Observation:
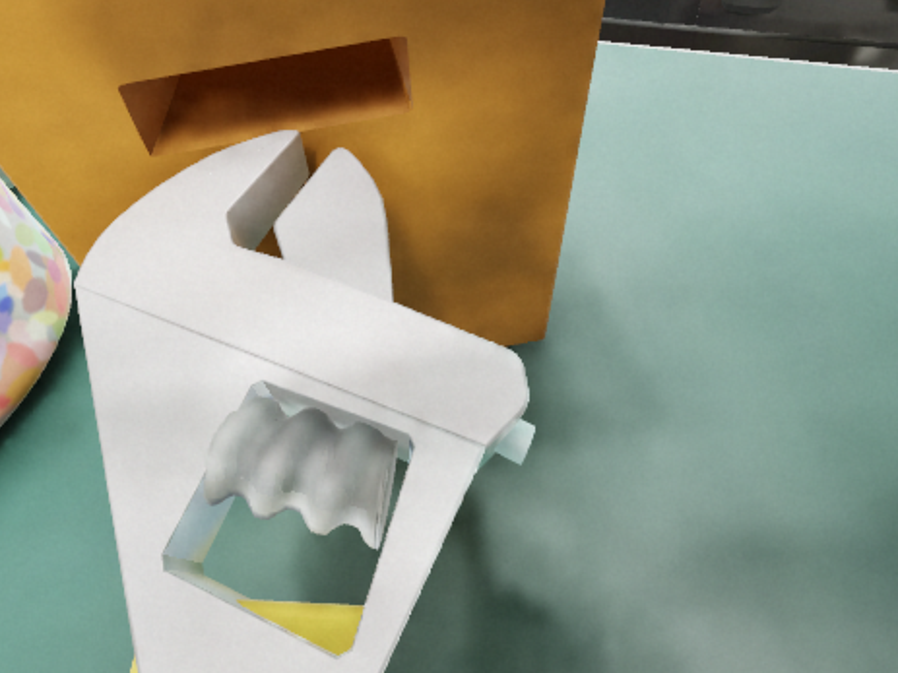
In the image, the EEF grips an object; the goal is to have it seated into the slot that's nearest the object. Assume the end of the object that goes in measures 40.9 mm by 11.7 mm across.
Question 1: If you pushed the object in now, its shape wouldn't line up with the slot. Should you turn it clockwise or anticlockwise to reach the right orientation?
Turn it anticlockwise.
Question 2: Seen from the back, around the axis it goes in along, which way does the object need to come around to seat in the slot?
Counterclockwise
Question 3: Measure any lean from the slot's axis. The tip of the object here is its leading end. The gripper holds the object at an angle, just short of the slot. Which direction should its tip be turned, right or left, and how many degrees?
Left, 7 degrees
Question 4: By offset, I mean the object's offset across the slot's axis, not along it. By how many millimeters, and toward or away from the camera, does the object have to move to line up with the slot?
7.5 mm toward the camera.
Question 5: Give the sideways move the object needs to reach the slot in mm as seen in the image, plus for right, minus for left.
-2.5 mm
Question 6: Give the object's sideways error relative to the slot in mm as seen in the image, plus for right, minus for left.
+2.5 mm
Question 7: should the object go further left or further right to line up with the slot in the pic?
further left
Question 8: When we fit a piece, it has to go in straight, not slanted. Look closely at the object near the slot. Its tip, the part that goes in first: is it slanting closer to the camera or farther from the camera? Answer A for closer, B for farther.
A
